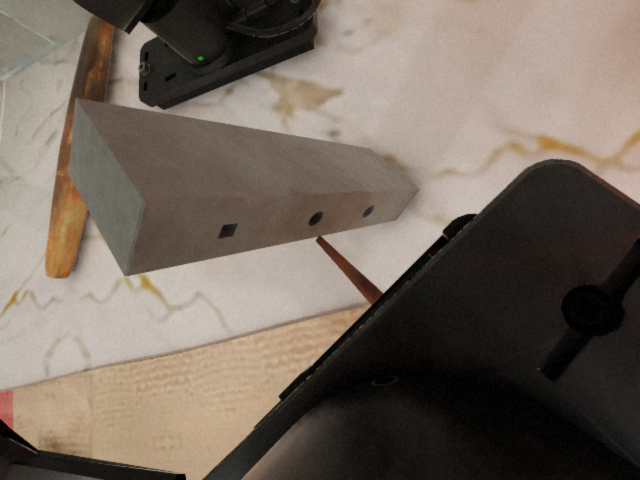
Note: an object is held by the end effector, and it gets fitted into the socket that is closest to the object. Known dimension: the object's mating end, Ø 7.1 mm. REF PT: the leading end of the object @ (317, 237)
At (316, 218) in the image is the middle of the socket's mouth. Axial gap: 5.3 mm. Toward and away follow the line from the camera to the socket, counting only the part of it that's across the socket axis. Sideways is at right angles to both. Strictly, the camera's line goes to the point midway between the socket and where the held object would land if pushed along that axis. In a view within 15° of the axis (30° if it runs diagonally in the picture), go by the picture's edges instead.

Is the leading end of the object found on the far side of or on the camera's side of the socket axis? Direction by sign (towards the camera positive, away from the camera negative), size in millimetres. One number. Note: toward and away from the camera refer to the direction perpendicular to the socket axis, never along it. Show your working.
Leading end at (317, 237), socket at (316, 218)
Gap along the axis ≈ 5.3 mm
Pushed straight in, it lands at (310, 230)
Its miss has a component of 4.1 px away from the camera
Scale that way ≈ 0.94 px/mm
Offset = 4.1 / 0.94 = 4.4 mm
Answer: -4.4

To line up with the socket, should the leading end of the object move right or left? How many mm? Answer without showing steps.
right, 5.4 mm

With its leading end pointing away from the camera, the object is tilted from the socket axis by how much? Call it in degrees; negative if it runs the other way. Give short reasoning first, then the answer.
If it were straight, the object would be seen about 67° from end-on
It's seen about 77° from end-on
Its back end leans 77 - 67 = 10° away from the camera, so its leading end points towards the camera
Answer: -10

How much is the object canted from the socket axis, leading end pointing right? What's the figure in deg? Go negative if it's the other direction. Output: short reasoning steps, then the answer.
Leading end at (317, 237)
30 mm back along its center line: (364, 285)
If it were straight, that would be at (362, 285)
The difference has a component of 1.2 px right
At about 2.33 px/mm, that's 1.2 / 2.33 = 0.5 mm
Its back end leans asin(0.5 / 30) = 1° that way, so its leading end points left
Answer: -1

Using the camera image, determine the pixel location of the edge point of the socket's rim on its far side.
(318, 221)

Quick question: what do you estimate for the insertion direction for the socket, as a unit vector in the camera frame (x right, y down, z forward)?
[-0.63, -0.68, 0.38]

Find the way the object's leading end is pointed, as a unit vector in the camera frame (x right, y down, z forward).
[-0.68, -0.70, 0.22]

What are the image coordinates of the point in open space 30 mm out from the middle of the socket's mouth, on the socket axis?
(361, 265)

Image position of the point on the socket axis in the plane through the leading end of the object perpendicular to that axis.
(323, 226)
